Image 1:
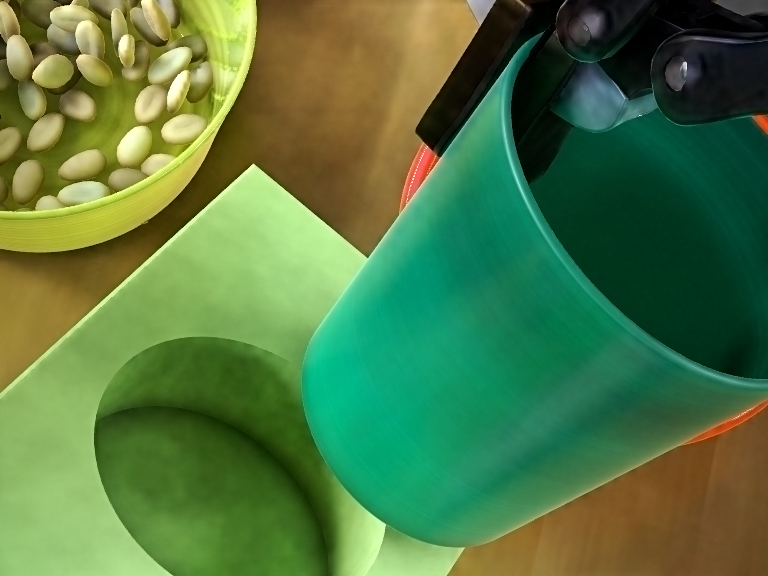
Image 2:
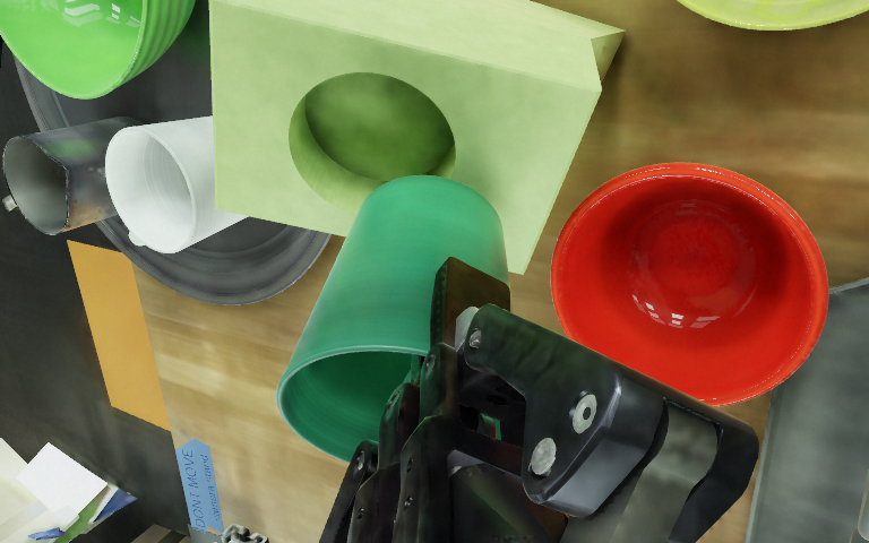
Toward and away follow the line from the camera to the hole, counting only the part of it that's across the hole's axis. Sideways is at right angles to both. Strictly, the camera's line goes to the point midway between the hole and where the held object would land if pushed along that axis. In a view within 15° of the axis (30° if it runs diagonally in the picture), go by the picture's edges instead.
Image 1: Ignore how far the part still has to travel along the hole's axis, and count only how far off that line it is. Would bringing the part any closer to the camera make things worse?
No
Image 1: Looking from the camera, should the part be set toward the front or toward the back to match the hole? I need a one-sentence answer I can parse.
It should be set toward the front.
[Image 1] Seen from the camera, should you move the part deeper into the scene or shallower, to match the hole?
Shallower
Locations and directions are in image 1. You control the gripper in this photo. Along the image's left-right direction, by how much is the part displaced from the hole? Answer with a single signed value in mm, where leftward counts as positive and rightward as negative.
-20.3 mm
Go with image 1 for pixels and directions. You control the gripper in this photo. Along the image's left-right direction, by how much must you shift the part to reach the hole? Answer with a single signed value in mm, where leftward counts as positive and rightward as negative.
+20.3 mm
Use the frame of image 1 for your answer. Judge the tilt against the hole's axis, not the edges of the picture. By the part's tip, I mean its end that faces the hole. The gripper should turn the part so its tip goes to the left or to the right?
So the tip goes to the right.
